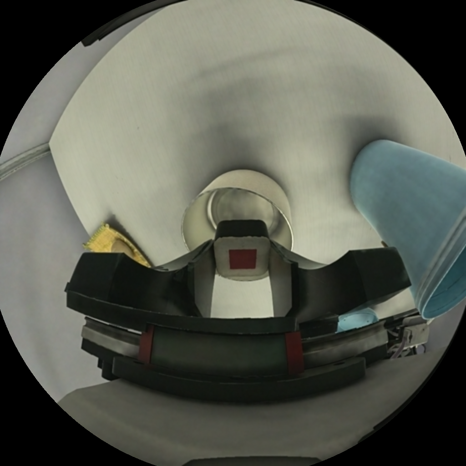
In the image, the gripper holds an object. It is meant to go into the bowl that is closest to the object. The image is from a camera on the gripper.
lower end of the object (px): (241, 239)
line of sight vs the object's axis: 37°

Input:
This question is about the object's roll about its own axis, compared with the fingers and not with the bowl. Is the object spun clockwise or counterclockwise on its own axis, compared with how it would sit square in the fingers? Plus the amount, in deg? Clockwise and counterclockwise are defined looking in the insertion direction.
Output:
clockwise, 1°
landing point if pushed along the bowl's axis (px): (243, 234)
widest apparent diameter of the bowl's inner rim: 112 px
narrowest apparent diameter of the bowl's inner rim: 88 px
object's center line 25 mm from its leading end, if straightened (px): (235, 258)

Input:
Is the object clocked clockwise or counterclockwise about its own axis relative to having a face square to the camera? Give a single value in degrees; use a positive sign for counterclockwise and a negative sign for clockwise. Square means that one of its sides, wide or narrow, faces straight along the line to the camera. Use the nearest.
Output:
-1

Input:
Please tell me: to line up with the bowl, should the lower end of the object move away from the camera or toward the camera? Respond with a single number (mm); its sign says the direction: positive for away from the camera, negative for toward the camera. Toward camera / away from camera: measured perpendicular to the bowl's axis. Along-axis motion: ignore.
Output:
14.6

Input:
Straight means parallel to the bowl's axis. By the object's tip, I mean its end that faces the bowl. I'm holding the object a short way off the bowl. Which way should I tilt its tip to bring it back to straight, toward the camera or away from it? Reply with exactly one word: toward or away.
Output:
toward
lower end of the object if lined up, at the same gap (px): (231, 249)
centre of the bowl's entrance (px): (233, 243)
